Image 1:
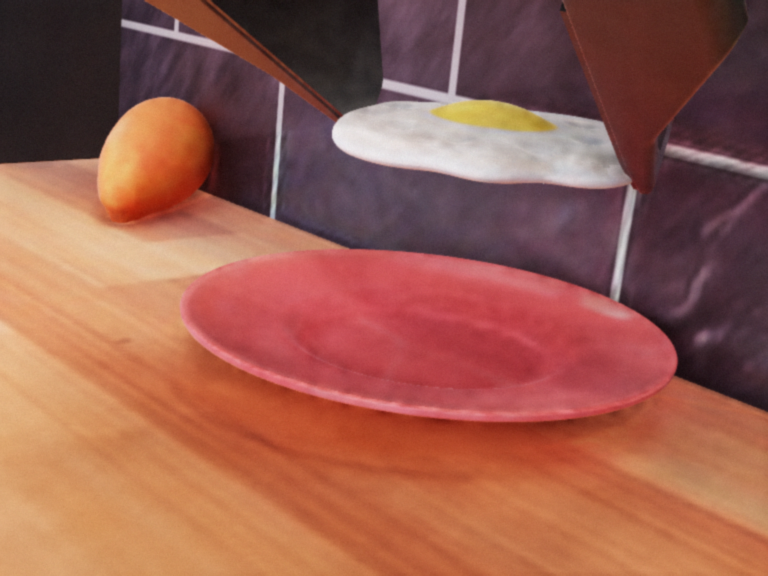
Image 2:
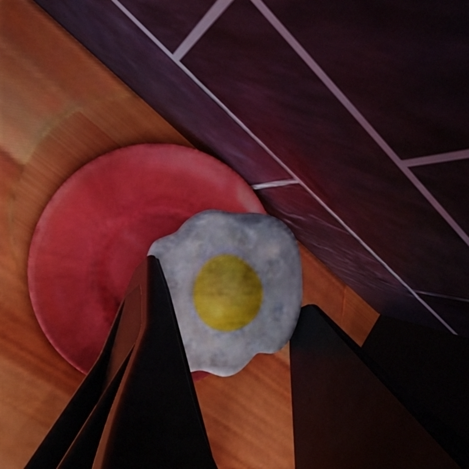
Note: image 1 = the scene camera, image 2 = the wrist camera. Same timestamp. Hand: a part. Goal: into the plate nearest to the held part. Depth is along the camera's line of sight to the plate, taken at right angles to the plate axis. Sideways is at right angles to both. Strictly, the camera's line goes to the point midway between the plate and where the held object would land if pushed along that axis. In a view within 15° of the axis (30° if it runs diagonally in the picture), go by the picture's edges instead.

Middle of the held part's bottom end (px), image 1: (490, 155)
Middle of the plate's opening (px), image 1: (431, 319)
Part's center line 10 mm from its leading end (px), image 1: (497, 101)
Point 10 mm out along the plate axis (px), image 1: (437, 270)
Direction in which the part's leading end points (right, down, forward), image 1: [-0.09, 0.95, 0.31]
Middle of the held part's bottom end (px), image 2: (221, 290)
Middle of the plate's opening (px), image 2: (169, 269)
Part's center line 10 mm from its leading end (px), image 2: (234, 295)
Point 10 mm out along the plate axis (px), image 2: (176, 272)
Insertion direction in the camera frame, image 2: [-0.41, -0.03, 0.91]
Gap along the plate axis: 34.1 mm
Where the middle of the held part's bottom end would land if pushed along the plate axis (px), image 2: (188, 277)
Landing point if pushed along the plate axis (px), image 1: (468, 330)
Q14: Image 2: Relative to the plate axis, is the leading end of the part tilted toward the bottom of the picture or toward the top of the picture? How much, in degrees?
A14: Up, 1 degree
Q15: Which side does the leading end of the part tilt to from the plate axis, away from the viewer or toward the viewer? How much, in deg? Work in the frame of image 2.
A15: 0 degrees
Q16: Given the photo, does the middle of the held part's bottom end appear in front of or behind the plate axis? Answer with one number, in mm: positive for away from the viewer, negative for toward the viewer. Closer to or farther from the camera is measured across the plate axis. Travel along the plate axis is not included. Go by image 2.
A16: +8.4
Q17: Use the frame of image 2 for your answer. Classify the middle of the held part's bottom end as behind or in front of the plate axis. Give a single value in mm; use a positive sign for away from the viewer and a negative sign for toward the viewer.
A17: +8.4
